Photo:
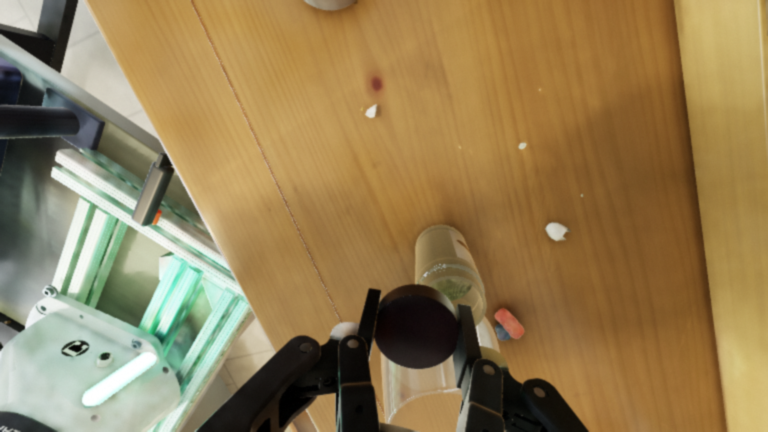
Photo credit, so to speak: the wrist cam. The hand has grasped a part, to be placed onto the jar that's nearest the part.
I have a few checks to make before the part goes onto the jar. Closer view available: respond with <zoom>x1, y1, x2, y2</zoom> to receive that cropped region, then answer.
<zoom>320, 190, 550, 420</zoom>
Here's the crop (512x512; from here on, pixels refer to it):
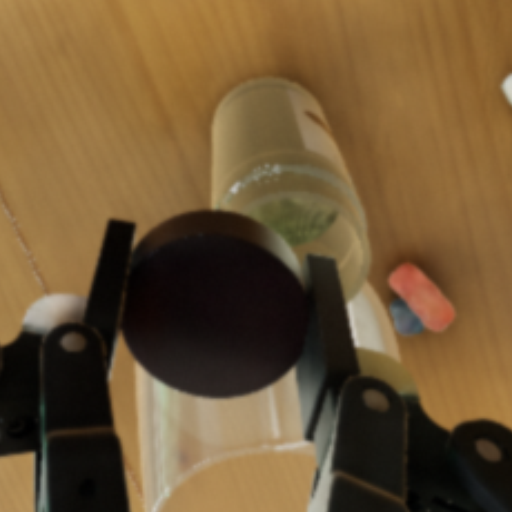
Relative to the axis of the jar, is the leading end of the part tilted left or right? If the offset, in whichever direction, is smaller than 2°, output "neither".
neither
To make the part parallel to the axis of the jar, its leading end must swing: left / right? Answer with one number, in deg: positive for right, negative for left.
0
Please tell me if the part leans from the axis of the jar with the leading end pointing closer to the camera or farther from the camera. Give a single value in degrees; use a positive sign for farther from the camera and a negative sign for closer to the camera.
1
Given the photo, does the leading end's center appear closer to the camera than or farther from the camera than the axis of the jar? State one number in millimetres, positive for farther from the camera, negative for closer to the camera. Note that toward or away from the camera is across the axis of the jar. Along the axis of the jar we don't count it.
1.1
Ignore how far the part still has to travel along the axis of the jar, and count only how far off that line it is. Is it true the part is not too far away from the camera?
No
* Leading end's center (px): [213, 289]
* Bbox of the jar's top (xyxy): [218, 192, 369, 321]
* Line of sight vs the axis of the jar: 34°
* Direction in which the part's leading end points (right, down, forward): [0.10, -0.27, 0.96]
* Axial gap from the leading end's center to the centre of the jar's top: 9.7 mm
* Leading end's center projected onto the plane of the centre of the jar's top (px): [213, 266]
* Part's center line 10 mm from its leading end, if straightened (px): [212, 316]
